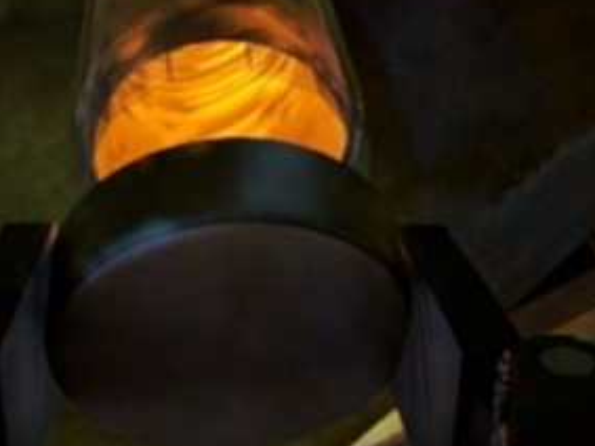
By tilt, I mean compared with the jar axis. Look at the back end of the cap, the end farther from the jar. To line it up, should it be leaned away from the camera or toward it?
Toward it
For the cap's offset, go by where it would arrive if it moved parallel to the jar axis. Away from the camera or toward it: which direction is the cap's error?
Away from the camera.
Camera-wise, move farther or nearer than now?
Nearer
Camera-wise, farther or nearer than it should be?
Farther
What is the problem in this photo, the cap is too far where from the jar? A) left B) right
A
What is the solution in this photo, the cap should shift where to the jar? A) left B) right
B
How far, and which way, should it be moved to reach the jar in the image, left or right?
1.2 mm right
